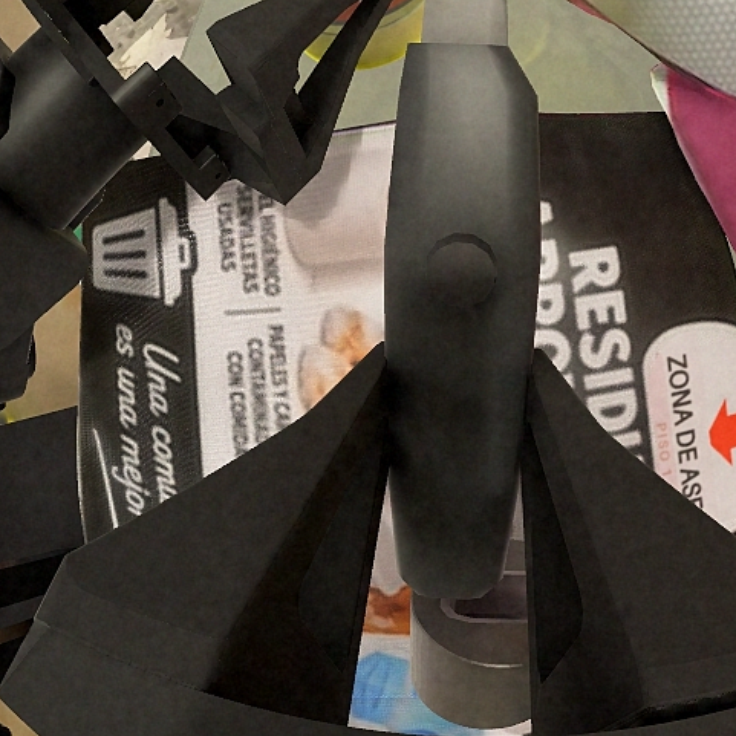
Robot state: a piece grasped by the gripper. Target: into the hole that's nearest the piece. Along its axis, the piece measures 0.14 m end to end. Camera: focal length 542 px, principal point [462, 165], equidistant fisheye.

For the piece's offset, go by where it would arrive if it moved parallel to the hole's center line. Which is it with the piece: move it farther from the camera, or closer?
Move it farther from the camera, 5 mm.

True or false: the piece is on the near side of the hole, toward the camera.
True

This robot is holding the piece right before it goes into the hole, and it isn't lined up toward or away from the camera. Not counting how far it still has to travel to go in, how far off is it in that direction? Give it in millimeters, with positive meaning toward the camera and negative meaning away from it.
+5 mm

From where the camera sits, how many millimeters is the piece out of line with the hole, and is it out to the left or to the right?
13 mm, to the left

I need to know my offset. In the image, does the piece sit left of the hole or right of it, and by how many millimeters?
Left of it, 13 mm
